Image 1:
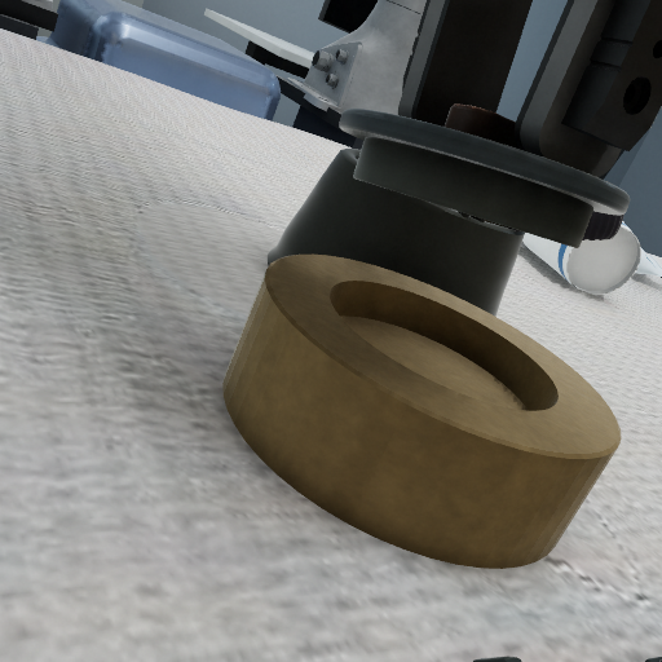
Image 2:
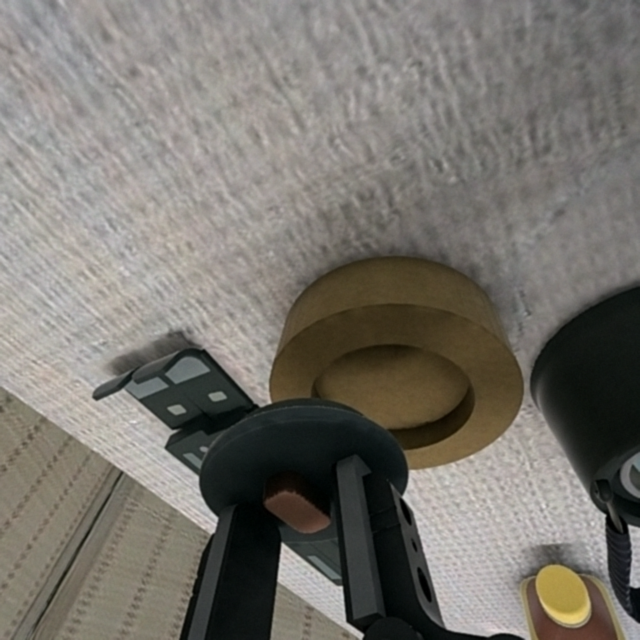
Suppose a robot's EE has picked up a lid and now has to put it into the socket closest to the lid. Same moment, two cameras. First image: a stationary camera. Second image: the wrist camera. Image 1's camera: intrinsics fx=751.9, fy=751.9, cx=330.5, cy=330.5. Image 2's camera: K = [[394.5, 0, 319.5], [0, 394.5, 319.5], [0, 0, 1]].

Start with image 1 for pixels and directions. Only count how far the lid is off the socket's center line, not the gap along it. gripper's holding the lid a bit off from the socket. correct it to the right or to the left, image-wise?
to the right

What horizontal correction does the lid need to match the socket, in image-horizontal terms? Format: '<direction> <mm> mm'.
right 9.0 mm

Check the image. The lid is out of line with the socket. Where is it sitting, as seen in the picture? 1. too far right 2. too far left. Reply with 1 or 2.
2

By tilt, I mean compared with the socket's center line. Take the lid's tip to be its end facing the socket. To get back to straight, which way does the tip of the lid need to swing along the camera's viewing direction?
Away from the camera

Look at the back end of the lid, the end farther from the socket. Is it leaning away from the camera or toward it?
Away

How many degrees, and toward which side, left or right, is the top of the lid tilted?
7 degrees, left

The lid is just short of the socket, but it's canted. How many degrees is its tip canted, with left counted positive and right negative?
-7°

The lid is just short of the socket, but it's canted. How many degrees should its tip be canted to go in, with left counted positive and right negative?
+7°

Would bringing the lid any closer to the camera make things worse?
Yes

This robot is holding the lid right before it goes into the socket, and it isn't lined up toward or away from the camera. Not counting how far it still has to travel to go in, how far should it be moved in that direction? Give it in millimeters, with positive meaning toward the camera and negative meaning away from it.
-33.1 mm

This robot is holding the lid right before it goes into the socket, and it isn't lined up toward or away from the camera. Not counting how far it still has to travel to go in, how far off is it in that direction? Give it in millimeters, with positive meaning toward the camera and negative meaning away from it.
+33.1 mm
